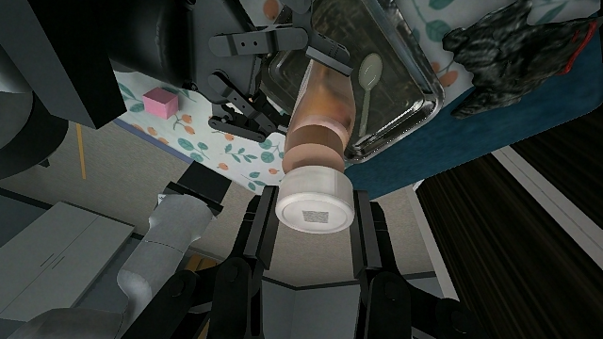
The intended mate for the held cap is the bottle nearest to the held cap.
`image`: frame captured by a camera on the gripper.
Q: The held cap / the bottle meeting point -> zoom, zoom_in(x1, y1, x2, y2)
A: zoom_in(260, 130, 400, 270)
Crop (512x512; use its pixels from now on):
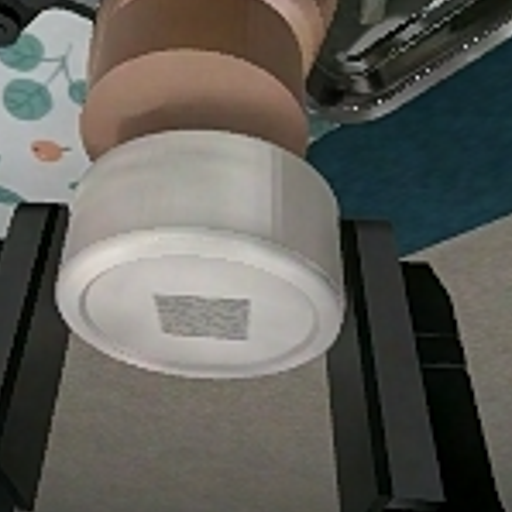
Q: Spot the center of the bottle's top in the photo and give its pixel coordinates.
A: (192, 141)
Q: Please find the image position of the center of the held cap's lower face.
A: (203, 217)
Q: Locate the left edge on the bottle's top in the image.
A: (78, 131)
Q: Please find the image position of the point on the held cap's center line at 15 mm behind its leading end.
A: (198, 302)
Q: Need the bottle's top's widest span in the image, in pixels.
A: 230 px
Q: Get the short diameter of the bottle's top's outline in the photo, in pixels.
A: 161 px
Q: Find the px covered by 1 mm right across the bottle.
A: 6.2
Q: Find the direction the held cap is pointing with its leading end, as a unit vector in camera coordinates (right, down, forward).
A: [0.11, -0.74, 0.67]
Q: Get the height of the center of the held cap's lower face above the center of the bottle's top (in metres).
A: 0.0093 m
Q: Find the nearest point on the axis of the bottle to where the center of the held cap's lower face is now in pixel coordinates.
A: (187, 185)
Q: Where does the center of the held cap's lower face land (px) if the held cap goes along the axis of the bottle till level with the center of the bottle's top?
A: (207, 174)
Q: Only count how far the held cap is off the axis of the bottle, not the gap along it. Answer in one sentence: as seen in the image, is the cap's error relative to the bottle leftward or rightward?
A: Its error is rightward.
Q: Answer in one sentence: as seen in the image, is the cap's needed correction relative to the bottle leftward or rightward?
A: Its needed correction is leftward.
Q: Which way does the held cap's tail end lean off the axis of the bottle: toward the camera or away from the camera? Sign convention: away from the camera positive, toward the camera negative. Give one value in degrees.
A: 2
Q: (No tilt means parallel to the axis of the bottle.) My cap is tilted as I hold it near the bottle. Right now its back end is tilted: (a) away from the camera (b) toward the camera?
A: a
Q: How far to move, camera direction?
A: 7.5 mm toward the camera.
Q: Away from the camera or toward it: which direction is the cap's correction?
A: Toward the camera.
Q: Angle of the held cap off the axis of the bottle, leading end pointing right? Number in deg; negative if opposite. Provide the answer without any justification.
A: -1
